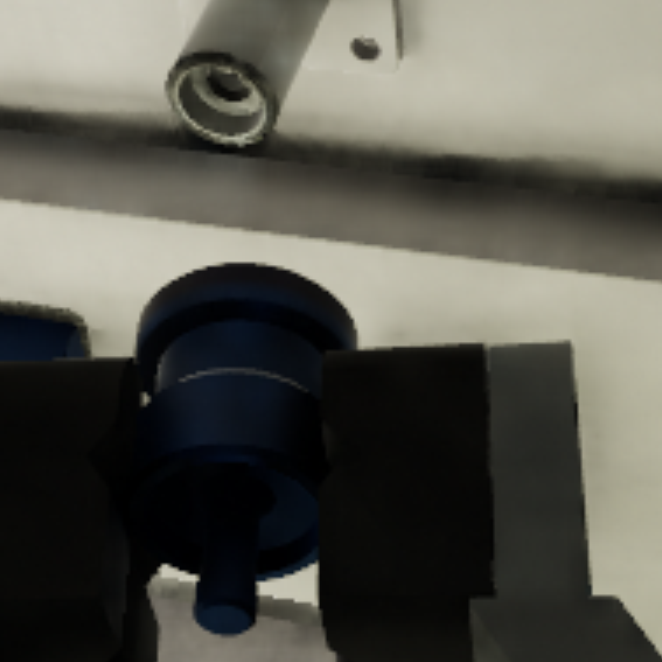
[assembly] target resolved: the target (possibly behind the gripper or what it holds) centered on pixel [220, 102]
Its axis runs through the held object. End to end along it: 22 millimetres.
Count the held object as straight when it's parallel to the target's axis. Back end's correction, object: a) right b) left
b

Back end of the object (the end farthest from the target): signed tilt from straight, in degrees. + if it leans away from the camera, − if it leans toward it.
-4°

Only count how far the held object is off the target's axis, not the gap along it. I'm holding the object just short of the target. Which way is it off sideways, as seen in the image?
Right.
